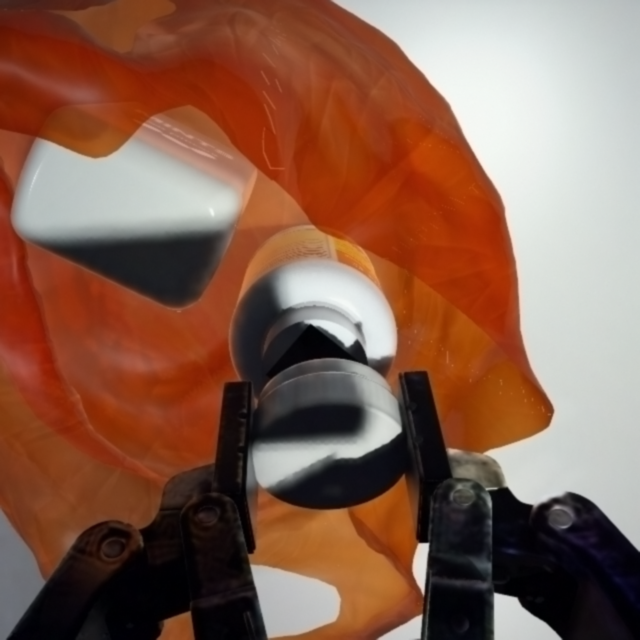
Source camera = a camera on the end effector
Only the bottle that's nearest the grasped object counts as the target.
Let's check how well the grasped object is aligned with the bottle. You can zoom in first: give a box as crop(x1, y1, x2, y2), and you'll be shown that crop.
crop(170, 270, 450, 550)
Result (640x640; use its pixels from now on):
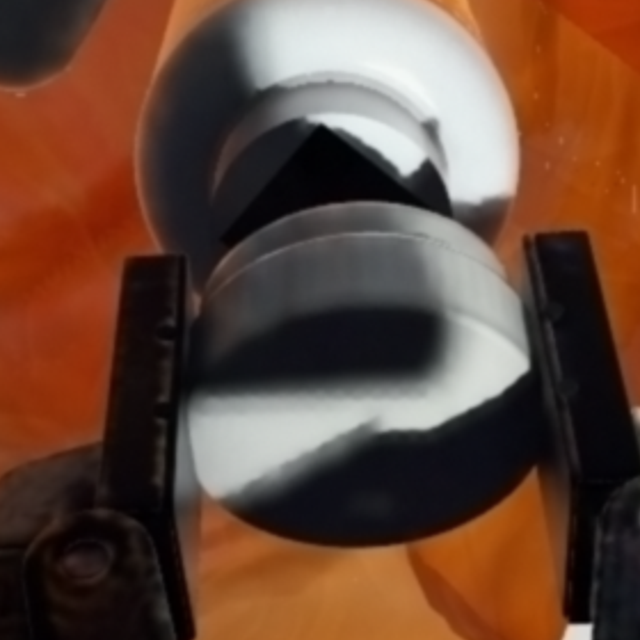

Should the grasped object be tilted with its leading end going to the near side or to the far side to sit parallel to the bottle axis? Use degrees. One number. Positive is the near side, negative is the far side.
-21

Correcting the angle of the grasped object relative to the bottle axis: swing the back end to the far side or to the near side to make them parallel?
Near side

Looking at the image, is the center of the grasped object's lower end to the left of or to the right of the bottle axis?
Right

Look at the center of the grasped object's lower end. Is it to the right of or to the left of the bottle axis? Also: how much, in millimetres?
Right, 2 mm

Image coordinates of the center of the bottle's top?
(331, 229)

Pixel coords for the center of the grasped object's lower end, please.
(358, 321)

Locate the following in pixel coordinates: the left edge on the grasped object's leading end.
(199, 332)

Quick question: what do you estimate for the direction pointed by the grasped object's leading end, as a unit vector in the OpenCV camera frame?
[-0.05, -0.62, 0.78]

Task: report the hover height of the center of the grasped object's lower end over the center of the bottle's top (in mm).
28 mm

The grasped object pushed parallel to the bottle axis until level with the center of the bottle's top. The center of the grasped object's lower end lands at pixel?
(350, 230)
